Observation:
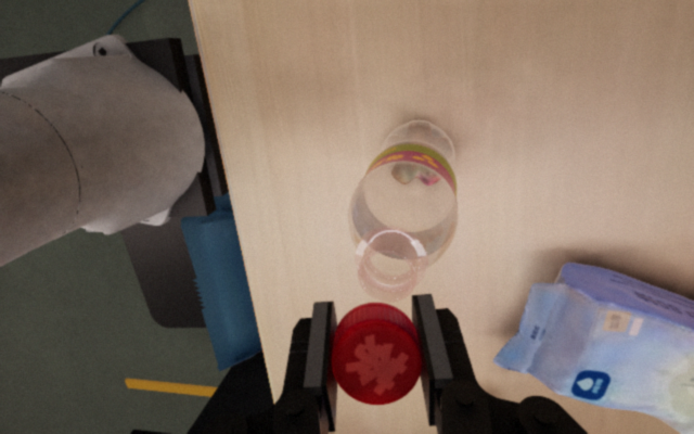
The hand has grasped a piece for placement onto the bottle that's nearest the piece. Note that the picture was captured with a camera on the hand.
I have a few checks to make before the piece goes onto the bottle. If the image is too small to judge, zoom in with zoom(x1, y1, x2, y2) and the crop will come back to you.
zoom(260, 200, 470, 410)
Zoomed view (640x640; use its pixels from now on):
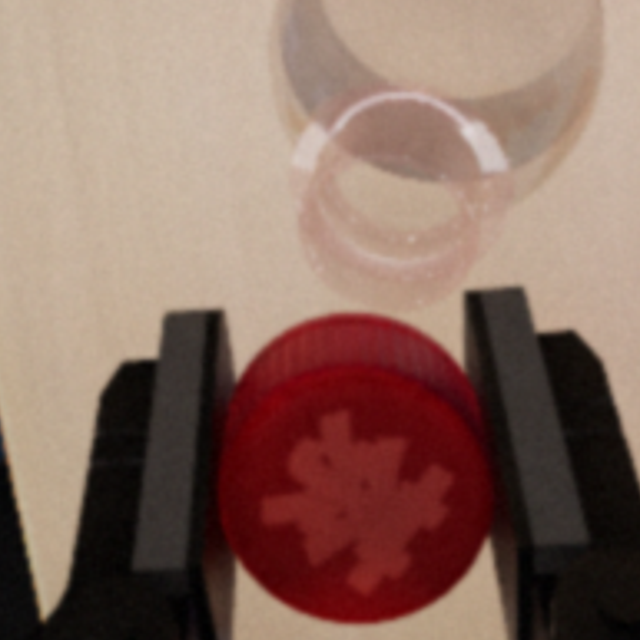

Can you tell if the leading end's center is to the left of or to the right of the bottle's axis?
right

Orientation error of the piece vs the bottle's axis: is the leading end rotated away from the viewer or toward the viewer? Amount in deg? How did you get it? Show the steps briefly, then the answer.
If it were straight, the piece would be seen about 38° from end-on
It's seen about 23° from end-on
Its rear end leans 38 - 23 = 15° toward the viewer, so its leading end points away from the viewer
=> 15 degrees away

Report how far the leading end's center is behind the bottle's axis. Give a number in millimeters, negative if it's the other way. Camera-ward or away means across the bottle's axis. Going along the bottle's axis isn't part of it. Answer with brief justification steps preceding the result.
Leading end at (353, 434), bottle at (386, 234)
Gap along the axis ≈ 35.0 mm
Pushed straight on, it lands at (389, 279)
Its miss has a component of 43.3 px away from the viewer
Scale that way ≈ 6.28 px/mm
Offset = 43.3 / 6.28 = 6.9 mm
=> 6.9

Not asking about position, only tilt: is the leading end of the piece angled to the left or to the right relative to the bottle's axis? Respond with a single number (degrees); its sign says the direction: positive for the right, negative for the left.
-6

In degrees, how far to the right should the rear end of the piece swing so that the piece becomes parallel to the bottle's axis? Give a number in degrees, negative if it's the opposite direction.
-6

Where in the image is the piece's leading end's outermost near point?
(378, 313)

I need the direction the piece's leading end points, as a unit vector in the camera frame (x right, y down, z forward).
[0.05, -0.13, 0.99]

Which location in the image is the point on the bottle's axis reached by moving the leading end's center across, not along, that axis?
(349, 381)
